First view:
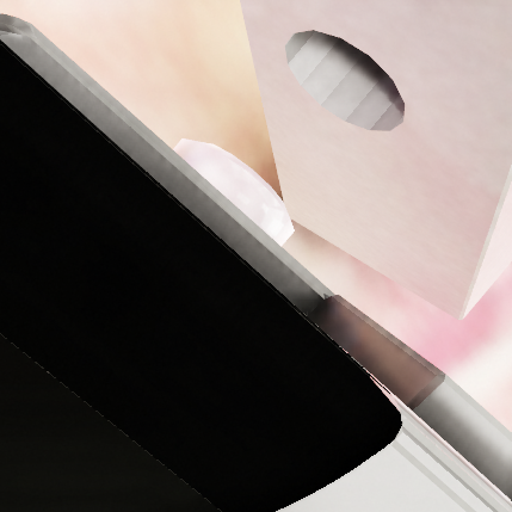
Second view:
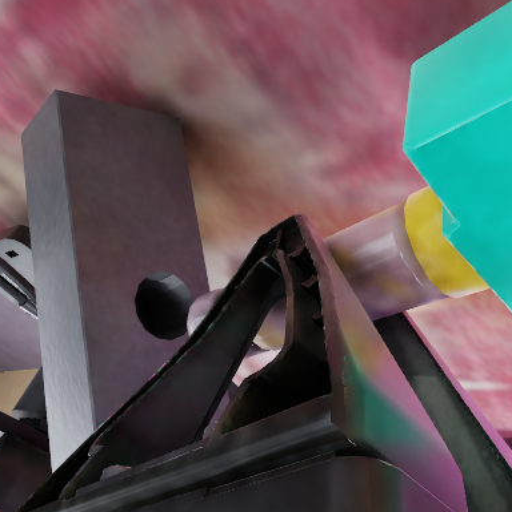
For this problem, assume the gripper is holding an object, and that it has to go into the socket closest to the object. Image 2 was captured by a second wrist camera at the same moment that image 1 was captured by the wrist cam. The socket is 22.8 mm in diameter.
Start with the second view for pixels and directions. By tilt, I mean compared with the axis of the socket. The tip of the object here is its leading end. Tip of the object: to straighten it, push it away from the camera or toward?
Away
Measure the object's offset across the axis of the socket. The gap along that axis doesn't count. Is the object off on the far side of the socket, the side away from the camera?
No
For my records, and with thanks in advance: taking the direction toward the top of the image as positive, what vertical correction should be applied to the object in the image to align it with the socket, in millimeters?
+11.9 mm
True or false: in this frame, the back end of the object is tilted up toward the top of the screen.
True
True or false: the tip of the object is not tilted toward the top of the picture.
True
